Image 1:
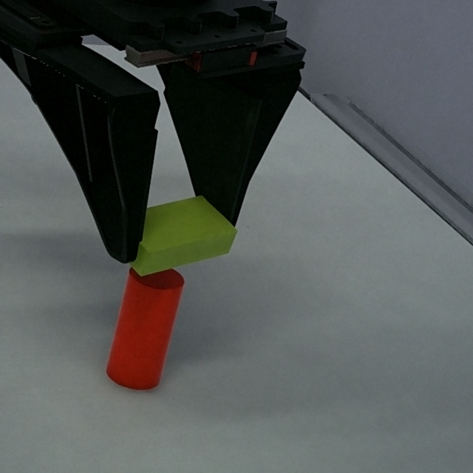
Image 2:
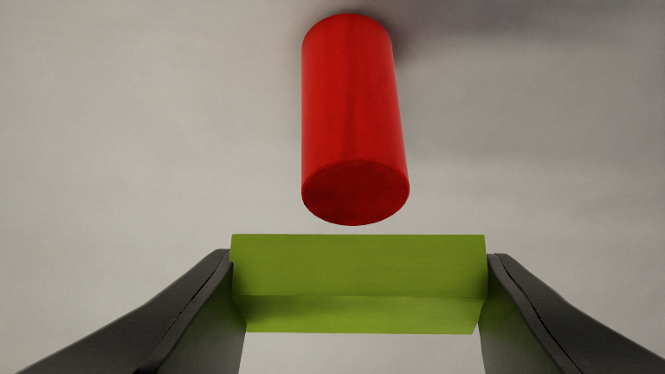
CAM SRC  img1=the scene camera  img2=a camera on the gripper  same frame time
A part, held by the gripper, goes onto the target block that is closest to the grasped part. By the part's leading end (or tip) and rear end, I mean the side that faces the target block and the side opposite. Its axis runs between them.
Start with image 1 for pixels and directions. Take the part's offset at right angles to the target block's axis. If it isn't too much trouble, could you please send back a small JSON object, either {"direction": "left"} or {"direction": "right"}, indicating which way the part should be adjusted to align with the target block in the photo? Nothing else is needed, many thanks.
{"direction": "left"}
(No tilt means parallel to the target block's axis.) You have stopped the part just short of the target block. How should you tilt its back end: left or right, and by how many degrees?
Left, 6°
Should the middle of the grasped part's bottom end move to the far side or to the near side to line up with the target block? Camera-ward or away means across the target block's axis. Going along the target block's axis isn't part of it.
far side
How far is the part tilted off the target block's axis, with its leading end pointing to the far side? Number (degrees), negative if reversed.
11
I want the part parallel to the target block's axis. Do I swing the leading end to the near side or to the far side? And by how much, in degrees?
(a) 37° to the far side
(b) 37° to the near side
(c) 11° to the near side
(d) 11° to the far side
c
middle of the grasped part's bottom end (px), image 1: [167, 246]
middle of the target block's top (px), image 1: [157, 275]
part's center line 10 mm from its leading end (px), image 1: [174, 228]
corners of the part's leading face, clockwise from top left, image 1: [105, 238], [193, 217], [228, 253], [140, 276]
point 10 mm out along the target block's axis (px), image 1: [162, 254]
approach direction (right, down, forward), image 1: [-0.23, 0.89, 0.40]
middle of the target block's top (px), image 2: [355, 194]
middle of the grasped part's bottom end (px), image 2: [357, 257]
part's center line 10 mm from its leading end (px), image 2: [357, 302]
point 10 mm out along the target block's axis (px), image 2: [357, 230]
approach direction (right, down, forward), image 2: [-0.03, -0.77, 0.64]
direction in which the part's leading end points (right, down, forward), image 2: [0.02, -0.89, 0.46]
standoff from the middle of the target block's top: 15.3 mm
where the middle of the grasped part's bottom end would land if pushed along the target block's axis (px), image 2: [354, 201]
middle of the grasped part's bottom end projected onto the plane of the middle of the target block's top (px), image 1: [160, 277]
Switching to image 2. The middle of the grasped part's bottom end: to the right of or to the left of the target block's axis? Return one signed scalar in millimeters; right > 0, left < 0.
-0.3
